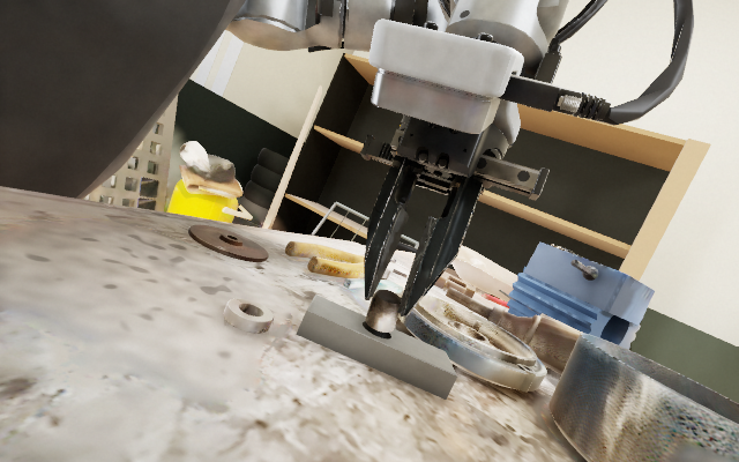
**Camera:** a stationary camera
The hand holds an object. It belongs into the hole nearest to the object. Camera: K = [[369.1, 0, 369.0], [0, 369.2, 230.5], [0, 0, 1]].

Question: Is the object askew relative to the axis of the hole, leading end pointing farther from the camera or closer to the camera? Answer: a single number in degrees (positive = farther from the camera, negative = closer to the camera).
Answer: +10
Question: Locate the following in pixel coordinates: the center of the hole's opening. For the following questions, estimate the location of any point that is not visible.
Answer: [376, 329]
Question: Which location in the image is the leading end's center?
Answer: [379, 323]
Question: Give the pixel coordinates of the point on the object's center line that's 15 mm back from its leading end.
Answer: [388, 298]
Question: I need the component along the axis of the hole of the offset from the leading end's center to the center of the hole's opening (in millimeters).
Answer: 3.6 mm
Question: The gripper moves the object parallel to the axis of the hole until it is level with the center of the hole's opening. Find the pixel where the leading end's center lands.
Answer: [376, 329]
